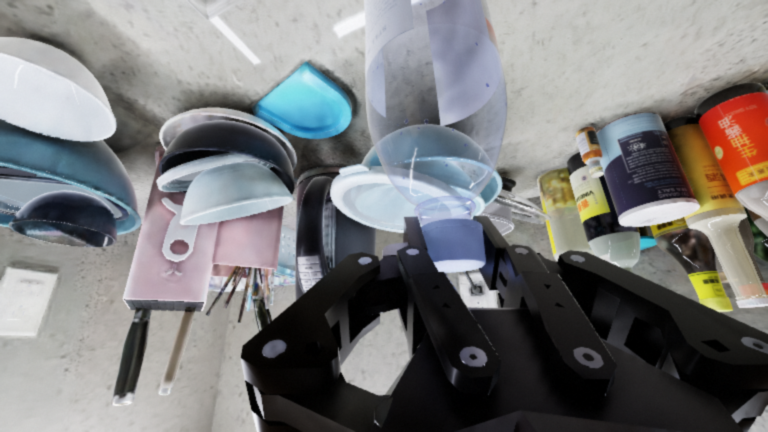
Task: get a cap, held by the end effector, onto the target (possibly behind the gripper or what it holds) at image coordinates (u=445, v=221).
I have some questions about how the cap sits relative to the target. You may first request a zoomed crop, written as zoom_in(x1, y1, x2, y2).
zoom_in(380, 190, 490, 300)
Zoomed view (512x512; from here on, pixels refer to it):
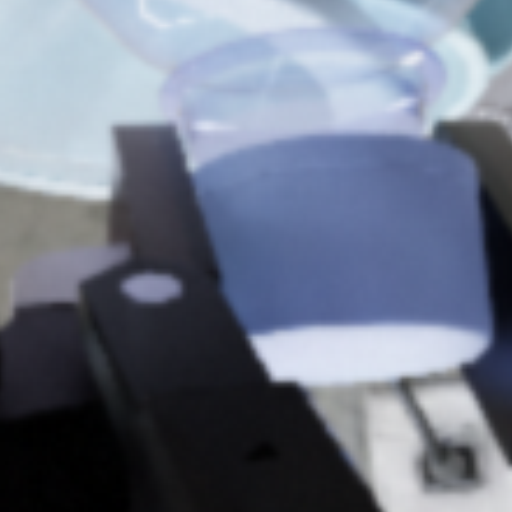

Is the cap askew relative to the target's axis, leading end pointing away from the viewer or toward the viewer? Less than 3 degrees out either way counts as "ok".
ok

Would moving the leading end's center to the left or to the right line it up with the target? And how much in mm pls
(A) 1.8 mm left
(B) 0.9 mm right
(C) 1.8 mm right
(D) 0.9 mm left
A

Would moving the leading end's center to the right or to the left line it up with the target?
left

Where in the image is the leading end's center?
(326,181)

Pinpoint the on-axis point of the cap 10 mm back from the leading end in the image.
(334,274)

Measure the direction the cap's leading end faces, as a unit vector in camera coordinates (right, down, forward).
[-0.01, -0.93, 0.35]

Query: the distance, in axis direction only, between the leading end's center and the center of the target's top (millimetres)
5.1

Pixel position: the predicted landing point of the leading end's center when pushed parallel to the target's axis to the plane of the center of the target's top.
(321,136)

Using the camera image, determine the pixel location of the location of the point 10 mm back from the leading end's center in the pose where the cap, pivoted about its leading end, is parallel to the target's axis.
(336,274)
